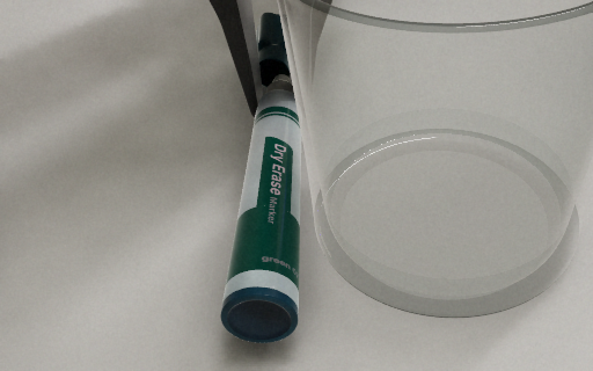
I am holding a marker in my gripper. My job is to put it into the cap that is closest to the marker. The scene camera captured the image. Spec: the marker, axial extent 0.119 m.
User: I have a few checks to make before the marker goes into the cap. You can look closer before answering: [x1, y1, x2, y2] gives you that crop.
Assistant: [220, 20, 340, 140]
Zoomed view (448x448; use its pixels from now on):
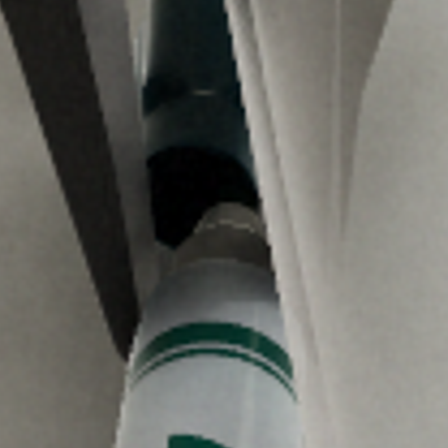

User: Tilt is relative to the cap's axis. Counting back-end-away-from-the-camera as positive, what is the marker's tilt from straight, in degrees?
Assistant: -3 degrees

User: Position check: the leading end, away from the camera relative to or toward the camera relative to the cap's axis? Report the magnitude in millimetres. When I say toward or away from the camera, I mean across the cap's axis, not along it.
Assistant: toward, 2.3 mm

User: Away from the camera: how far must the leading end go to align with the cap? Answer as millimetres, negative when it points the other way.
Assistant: +2.3
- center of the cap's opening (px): (193, 201)
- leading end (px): (234, 197)
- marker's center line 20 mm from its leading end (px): (225, 300)
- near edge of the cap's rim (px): (197, 150)
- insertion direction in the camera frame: [0.03, -0.68, 0.73]
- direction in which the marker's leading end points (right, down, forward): [0.03, -0.65, 0.76]
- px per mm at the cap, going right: 9.3
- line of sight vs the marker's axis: 30 degrees
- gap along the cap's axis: 2.1 mm
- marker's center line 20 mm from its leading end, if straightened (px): (226, 307)
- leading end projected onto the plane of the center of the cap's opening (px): (235, 186)
